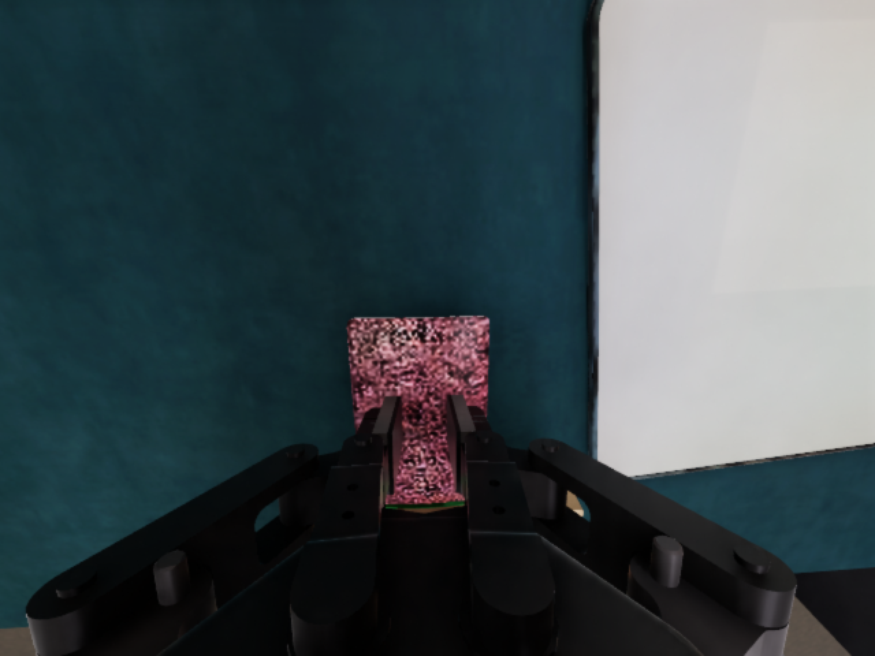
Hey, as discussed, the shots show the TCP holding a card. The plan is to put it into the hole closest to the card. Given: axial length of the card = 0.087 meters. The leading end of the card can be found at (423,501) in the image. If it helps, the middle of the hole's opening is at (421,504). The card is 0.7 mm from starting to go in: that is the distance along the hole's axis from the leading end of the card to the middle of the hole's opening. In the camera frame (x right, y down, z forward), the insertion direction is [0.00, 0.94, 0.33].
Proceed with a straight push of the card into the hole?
Not yet. Swing the card's tail end 4 degrees nearer to the camera, pivoting on its leading end. Then slide it straight in.
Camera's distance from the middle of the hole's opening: 18.7 cm
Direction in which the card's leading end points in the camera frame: [0.01, 0.96, 0.27]
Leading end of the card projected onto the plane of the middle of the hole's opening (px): (423,503)
